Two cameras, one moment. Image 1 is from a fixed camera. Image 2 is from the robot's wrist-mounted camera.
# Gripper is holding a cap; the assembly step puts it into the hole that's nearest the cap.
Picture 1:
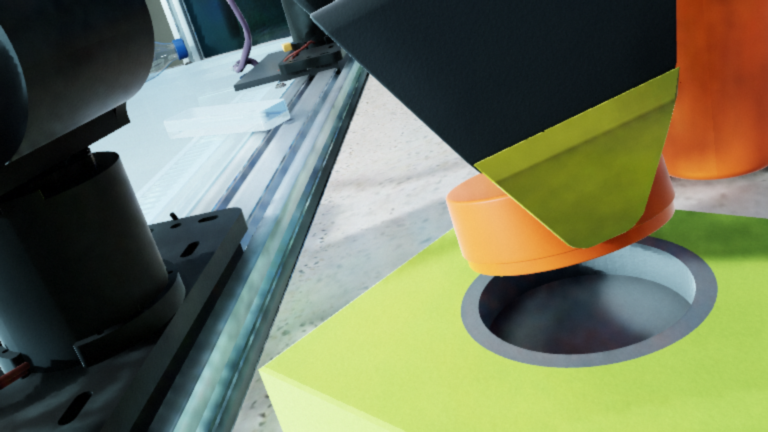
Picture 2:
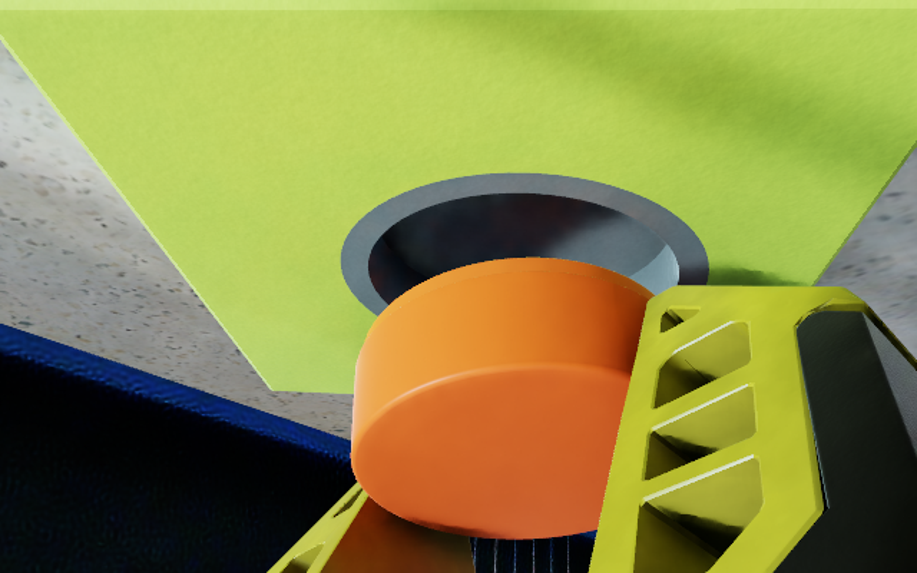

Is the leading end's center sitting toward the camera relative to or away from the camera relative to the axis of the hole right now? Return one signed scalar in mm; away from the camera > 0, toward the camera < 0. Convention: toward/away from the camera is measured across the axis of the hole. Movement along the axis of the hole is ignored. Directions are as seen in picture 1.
1.1
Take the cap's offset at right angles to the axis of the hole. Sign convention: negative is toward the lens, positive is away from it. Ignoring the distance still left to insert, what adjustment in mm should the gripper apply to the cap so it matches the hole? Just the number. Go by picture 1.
-1.1
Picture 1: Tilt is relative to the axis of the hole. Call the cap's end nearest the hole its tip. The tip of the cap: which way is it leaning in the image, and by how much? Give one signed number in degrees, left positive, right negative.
-7°
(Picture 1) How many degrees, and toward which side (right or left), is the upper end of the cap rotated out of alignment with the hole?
7° to the left
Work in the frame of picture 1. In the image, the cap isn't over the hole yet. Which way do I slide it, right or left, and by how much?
Right, 1.0 mm
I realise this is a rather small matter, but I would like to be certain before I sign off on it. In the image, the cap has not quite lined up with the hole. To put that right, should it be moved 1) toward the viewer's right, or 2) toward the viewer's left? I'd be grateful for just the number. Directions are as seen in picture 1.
1
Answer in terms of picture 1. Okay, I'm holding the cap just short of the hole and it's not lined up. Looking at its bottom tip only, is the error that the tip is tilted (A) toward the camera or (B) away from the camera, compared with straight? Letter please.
A
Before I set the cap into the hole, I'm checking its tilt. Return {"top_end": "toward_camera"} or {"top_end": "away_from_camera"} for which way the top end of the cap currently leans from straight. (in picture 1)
{"top_end": "away_from_camera"}
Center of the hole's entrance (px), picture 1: (581, 290)
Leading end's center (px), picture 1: (567, 234)
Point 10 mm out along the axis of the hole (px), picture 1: (575, 255)
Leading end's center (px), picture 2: (519, 364)
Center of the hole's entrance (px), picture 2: (520, 283)
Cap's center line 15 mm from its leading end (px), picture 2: (526, 449)
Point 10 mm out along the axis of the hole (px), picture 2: (518, 336)
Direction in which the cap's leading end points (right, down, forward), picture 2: [-0.01, -0.75, 0.66]
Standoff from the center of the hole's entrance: 15.6 mm
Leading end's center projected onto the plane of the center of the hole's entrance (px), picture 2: (522, 279)
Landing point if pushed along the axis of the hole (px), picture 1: (577, 289)
